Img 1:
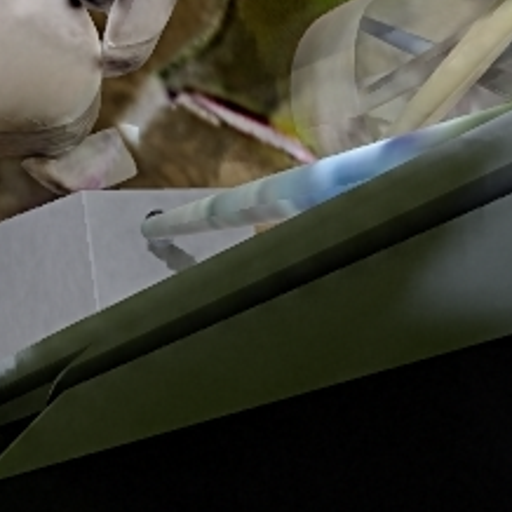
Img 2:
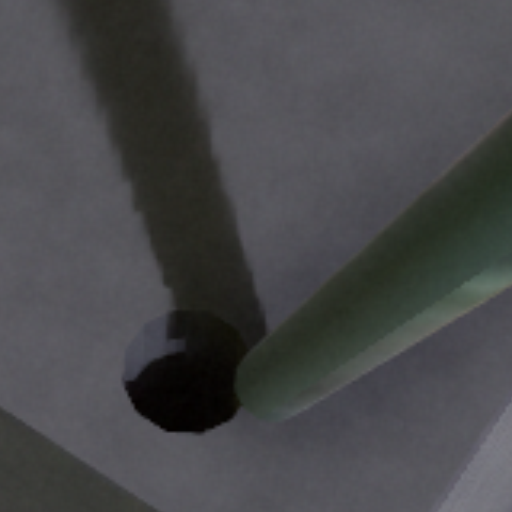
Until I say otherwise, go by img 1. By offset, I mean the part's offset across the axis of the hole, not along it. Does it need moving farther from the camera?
Yes.

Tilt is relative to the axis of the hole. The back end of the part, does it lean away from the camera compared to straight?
No

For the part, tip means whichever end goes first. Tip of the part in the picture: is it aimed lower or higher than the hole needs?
higher
